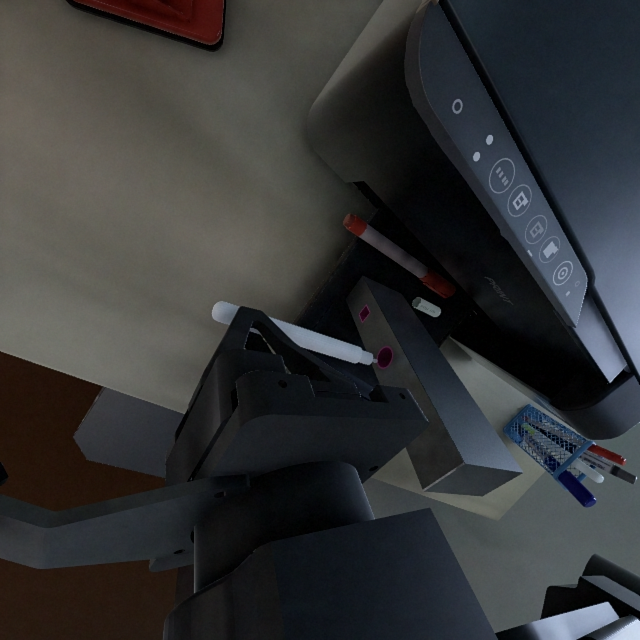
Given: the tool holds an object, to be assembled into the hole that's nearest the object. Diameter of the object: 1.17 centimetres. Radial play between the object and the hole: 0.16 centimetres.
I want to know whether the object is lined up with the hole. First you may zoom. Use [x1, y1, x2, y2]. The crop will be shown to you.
[330, 310, 430, 410]
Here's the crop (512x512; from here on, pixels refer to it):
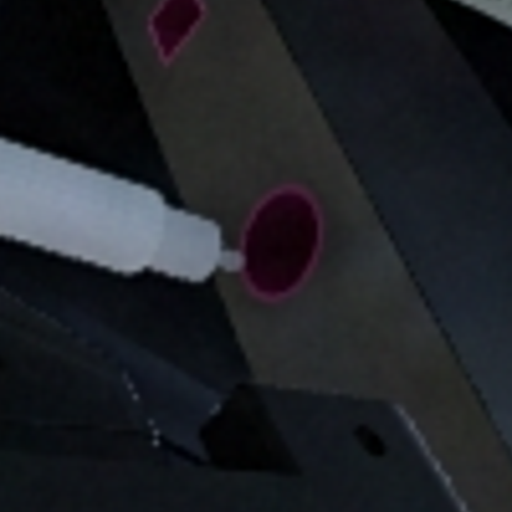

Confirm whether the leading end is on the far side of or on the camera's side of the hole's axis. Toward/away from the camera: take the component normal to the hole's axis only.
Far side

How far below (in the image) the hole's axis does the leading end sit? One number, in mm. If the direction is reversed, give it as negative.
5

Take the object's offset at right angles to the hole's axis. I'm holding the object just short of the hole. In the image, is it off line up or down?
down

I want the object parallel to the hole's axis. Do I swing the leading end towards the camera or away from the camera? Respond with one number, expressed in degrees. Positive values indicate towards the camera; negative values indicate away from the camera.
-1

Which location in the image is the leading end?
x=241, y=263

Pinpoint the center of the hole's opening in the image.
x=279, y=242

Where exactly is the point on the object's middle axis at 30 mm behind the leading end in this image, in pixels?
x=65, y=207

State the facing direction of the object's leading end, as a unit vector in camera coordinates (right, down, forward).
[0.86, 0.31, 0.41]

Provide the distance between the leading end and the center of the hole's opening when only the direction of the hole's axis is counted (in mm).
4 mm

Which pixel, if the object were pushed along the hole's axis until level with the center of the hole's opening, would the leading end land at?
x=261, y=270

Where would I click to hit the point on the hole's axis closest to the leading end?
x=259, y=235

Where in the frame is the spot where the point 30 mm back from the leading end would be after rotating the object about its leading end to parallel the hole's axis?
x=68, y=207

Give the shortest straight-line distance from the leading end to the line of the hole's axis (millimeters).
5 mm
